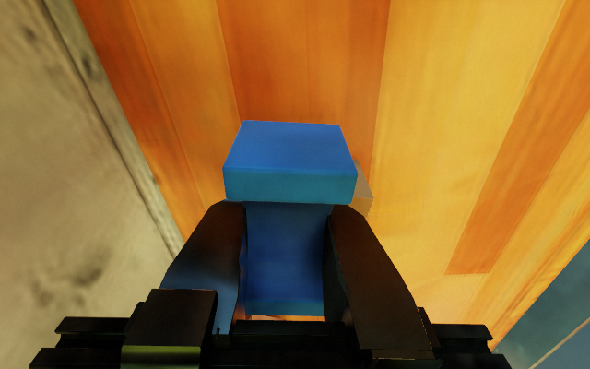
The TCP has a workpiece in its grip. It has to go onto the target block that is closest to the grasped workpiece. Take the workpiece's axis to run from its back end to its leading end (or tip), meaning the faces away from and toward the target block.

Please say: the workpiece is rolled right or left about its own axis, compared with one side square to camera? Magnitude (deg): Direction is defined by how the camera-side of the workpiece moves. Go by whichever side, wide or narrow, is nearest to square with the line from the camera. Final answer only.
1° right

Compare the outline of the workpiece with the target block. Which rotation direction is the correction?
Clockwise
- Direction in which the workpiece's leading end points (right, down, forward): [-0.01, -0.57, 0.83]
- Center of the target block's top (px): (329, 222)

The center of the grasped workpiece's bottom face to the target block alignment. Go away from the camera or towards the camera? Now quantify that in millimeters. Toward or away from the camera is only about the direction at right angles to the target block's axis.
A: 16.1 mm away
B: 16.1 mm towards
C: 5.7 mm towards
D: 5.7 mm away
A

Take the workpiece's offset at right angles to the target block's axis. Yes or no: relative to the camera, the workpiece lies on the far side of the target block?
No
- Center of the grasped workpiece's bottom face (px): (288, 199)

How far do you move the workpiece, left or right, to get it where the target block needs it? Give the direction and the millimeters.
15.7 mm right

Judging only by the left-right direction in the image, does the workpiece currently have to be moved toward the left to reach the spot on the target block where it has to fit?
No
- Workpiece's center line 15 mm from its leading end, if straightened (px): (286, 228)

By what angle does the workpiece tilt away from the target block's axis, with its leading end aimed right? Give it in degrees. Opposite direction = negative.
-1
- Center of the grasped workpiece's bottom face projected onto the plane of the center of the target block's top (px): (288, 194)
